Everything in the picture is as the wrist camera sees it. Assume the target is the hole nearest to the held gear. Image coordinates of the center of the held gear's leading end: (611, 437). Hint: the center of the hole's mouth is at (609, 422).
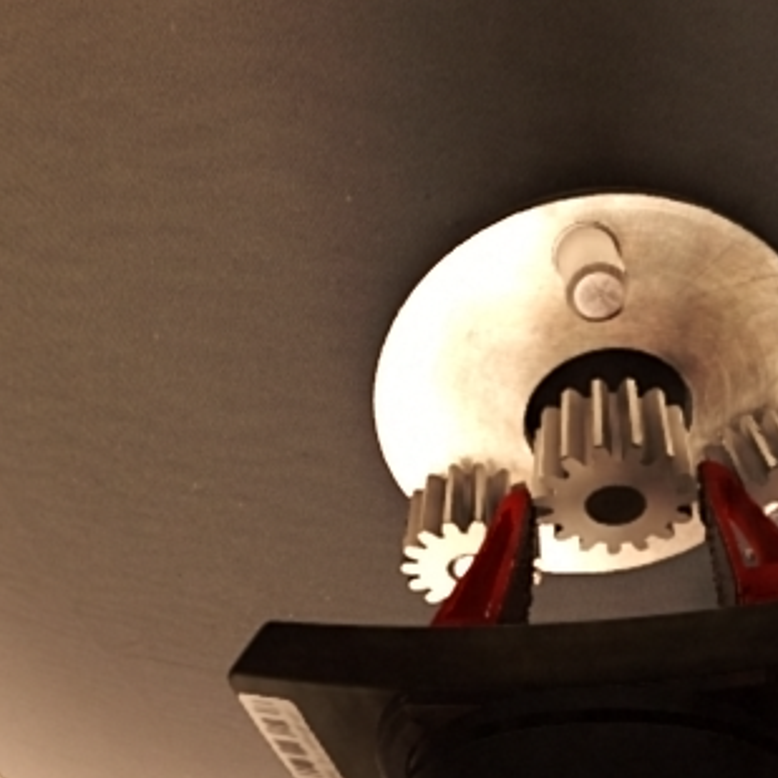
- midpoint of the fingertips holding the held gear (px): (614, 475)
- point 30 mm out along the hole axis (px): (626, 491)
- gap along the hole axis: 9.9 mm
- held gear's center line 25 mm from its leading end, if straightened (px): (626, 498)
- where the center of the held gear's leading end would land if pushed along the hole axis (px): (606, 416)
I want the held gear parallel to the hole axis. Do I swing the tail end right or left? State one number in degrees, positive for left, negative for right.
-7
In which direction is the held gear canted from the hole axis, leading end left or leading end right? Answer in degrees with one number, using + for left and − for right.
-7
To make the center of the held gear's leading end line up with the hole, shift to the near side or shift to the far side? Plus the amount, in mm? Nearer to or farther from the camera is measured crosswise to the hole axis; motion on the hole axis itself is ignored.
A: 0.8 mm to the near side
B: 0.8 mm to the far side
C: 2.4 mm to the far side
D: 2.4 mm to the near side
C
